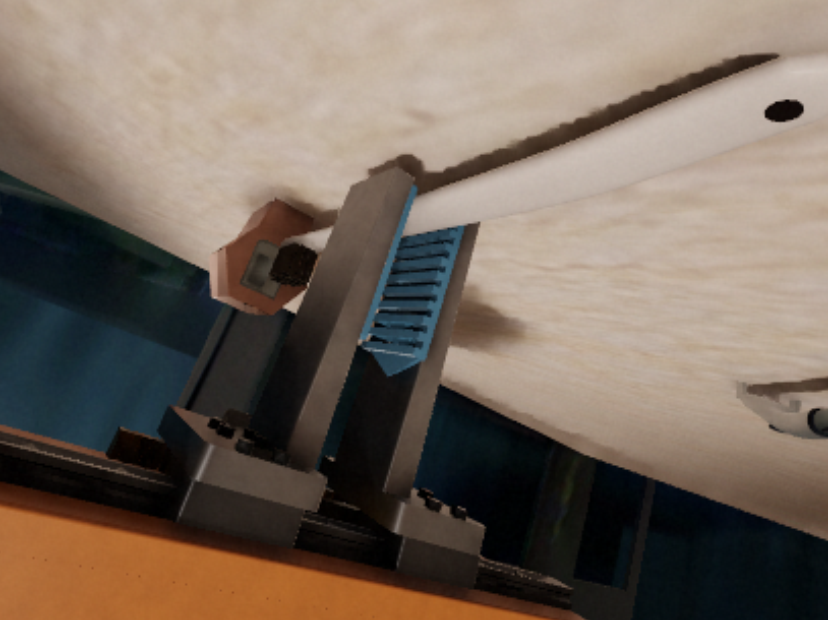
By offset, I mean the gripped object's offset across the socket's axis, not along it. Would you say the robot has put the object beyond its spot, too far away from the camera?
Yes
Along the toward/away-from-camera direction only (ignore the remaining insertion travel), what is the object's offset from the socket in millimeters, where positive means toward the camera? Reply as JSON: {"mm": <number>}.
{"mm": -1.5}
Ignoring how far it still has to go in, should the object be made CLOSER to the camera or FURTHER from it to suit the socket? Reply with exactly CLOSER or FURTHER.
CLOSER
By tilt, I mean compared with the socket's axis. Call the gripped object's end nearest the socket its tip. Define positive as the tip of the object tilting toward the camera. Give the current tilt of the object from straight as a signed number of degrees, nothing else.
7
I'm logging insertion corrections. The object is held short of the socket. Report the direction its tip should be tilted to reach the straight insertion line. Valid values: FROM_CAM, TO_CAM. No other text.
FROM_CAM
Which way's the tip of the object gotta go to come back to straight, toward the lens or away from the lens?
Away
